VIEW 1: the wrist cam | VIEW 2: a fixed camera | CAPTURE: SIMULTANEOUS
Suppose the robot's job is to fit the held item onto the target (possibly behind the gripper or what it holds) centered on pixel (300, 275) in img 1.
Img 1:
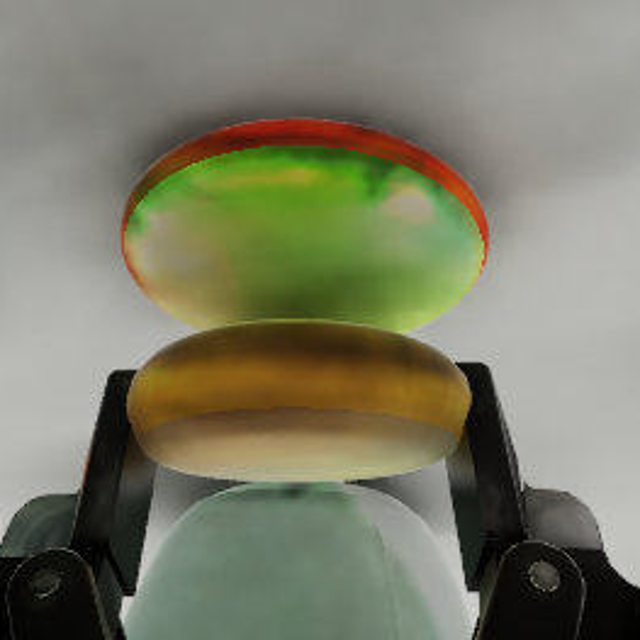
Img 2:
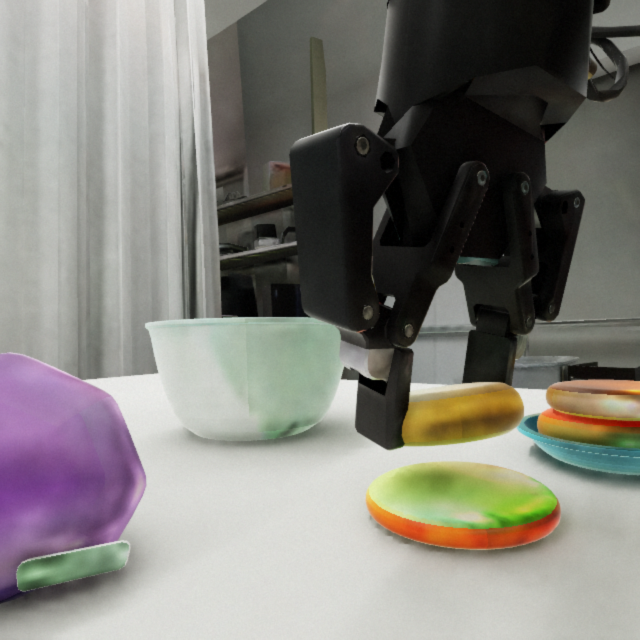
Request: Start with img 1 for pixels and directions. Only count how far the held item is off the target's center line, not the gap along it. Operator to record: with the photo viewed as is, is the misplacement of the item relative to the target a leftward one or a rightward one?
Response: Rightward
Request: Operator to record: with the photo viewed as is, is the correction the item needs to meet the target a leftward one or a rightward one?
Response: Leftward
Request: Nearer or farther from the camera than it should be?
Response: farther
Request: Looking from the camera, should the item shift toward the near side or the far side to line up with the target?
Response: Near side
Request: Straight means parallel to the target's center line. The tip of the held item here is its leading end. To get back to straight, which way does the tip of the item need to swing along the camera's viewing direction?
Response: Away from the camera
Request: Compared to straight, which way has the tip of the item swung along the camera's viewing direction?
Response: Toward the camera
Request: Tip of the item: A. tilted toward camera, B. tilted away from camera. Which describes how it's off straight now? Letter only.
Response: A
